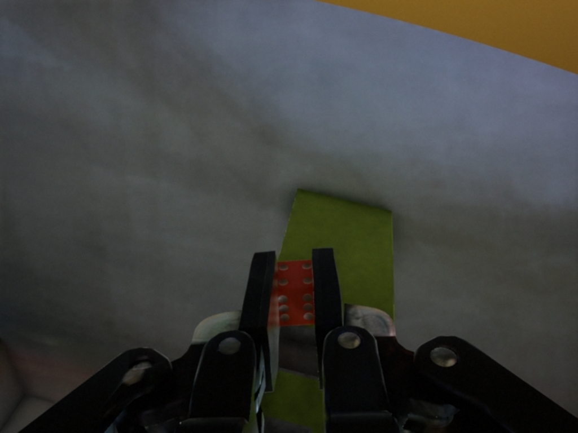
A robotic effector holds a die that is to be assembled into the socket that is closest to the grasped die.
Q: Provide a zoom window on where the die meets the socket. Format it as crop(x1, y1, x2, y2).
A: crop(190, 260, 360, 430)
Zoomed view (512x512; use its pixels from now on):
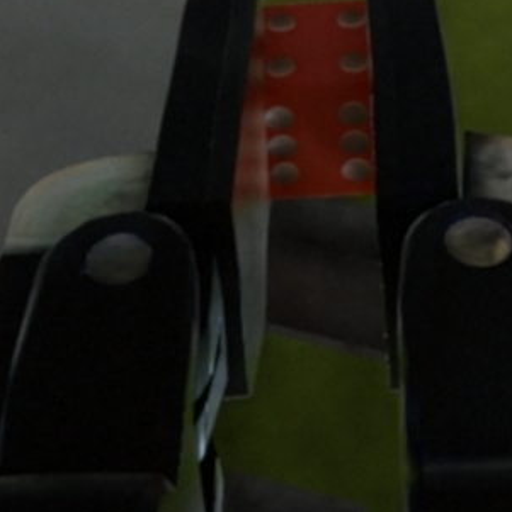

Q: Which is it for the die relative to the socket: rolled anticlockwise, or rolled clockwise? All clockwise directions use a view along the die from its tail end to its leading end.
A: anticlockwise

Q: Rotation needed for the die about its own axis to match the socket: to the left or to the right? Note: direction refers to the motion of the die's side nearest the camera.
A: left

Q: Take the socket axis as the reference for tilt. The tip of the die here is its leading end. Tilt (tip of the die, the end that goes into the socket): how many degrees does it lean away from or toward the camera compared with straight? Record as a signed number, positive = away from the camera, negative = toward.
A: -6°

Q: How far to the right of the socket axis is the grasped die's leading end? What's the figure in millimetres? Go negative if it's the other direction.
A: -5.1

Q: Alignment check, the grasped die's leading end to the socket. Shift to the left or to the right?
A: right

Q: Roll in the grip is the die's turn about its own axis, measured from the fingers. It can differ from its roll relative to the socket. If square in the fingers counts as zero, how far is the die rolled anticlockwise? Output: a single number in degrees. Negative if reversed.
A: 1

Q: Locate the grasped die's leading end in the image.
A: [322, 150]

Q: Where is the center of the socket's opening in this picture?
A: [335, 268]

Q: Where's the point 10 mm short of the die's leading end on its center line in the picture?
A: [316, 77]

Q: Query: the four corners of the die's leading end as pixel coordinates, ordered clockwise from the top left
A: [255, 109], [386, 102], [395, 195], [251, 203]

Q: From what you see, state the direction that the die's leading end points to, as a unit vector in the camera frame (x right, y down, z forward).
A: [0.07, 0.86, 0.50]

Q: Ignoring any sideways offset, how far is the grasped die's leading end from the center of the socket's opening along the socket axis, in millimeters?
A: 15.2 mm

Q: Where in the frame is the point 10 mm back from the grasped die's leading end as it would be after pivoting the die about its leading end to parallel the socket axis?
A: [339, 89]

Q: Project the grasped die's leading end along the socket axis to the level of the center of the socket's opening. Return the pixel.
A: [298, 233]
